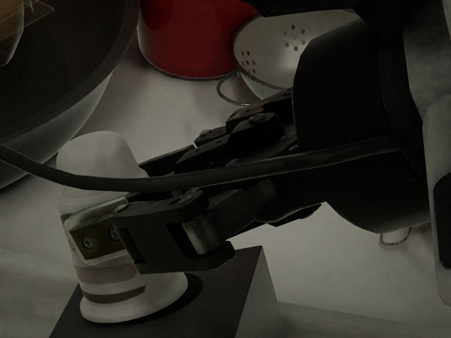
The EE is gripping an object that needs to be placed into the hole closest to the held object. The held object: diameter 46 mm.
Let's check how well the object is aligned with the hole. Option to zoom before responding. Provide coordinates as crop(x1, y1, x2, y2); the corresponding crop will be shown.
crop(10, 68, 280, 338)
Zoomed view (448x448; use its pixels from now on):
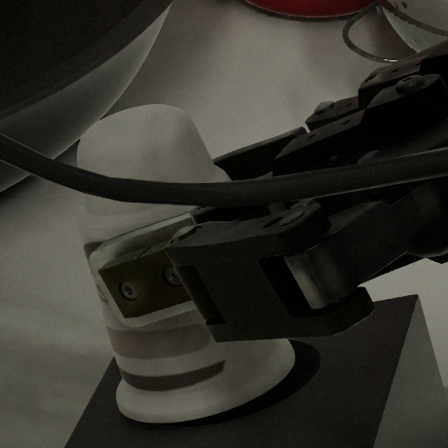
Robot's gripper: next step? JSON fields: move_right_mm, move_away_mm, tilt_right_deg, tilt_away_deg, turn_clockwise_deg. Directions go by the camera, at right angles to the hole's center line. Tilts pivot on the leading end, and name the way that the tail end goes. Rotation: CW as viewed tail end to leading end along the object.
{"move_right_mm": 5.7, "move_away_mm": -0.1, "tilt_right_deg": 0, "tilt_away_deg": 0, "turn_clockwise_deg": 0}
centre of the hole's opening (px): (231, 381)
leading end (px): (206, 379)
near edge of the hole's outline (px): (242, 417)
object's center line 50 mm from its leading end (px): (152, 197)
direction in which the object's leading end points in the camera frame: [0.24, 0.91, 0.32]
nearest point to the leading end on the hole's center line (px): (228, 372)
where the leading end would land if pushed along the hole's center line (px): (209, 388)
